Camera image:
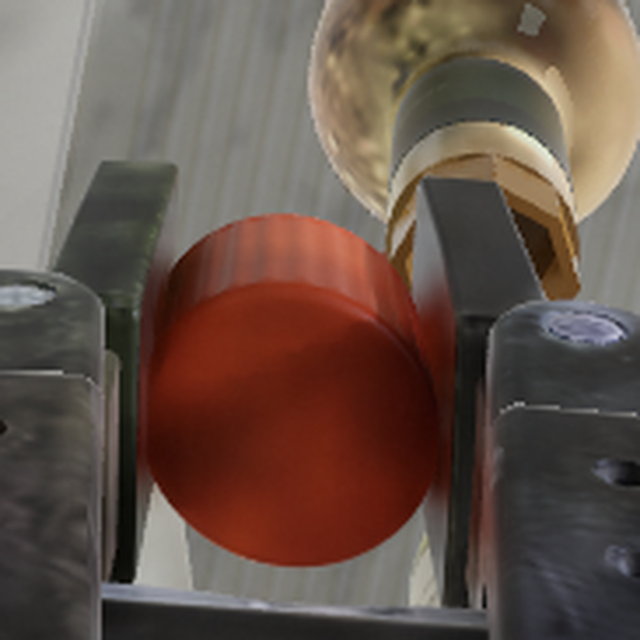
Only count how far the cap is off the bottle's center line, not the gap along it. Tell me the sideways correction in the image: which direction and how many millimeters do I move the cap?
Right, 17 mm
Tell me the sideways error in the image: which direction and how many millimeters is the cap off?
Left, 17 mm
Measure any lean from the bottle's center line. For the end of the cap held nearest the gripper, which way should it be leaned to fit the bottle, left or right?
left
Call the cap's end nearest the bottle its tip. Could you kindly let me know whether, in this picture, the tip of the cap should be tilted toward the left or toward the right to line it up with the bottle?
The tip should be tilted toward the right.
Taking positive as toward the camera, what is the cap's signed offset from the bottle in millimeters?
+2 mm
